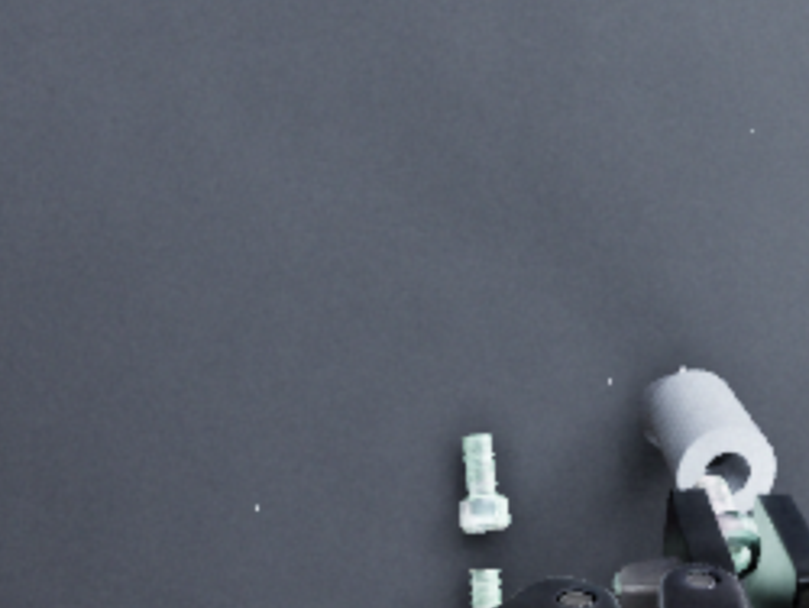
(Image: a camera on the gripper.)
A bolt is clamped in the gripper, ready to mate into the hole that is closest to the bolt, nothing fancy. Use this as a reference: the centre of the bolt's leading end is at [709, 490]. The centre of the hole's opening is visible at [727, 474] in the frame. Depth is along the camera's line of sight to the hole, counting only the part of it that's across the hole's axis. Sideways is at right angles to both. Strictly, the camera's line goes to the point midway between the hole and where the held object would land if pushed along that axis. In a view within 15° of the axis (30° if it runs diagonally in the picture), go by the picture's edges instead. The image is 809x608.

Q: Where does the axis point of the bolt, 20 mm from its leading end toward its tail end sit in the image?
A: [729, 546]
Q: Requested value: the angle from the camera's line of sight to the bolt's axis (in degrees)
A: 35.2°
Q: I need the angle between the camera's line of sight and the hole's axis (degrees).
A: 30.1°
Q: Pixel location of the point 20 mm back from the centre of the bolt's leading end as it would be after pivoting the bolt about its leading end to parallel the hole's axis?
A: [733, 537]
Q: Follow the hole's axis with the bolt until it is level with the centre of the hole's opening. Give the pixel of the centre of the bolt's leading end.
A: [706, 483]
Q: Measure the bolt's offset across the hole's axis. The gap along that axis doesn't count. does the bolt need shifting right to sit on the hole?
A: yes
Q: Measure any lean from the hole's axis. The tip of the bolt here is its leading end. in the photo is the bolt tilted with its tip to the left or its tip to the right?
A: right
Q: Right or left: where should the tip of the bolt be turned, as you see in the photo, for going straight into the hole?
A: left
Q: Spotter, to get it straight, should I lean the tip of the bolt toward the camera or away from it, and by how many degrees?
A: Away from the camera, 4.5°
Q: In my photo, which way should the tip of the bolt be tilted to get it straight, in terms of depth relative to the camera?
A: Away from the camera
